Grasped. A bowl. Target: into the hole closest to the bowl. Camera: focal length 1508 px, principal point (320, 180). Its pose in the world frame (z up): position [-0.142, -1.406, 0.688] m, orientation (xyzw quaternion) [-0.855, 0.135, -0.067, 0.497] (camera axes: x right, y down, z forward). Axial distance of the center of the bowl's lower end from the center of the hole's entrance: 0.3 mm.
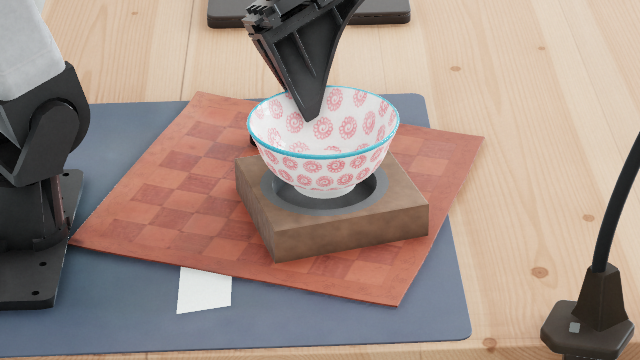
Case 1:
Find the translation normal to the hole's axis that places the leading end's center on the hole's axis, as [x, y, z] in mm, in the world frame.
[0.2, 1.4, 0.0]
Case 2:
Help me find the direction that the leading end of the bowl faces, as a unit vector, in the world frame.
[0.01, 0.00, -1.00]
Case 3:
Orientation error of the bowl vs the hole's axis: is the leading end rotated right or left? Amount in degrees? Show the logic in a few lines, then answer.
Leading end at (324, 183)
50 mm back along its center line: (323, 128)
If it were straight, that would be at (323, 128)
The difference has a component of 0.5 px left
At about 1.27 px/mm, that's 0.5 / 1.27 = 0.4 mm
Its back end leans asin(0.4 / 50) = 0° that way
So: 0°
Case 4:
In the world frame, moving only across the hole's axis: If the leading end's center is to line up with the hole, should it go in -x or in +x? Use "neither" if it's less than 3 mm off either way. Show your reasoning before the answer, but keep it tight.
Move right ≈ -0.3 mm, along [0.96, -0.29, 0.00]
Move away from the camera ≈ 1.4 mm, along [0.29, 0.96, 0.00]
x: -0.3 × 0.96 + 1.4 × 0.29 = 0.1 mm
So: neither
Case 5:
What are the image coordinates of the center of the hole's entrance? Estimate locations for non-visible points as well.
(324, 182)
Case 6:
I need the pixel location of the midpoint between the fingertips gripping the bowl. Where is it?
(311, 118)
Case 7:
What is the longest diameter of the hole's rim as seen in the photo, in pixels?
105 px
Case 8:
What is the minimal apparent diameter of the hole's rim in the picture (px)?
52 px
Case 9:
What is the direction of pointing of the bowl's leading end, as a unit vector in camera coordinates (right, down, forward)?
[0.03, 0.87, 0.50]
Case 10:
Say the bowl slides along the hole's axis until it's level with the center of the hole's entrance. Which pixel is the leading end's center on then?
(324, 183)
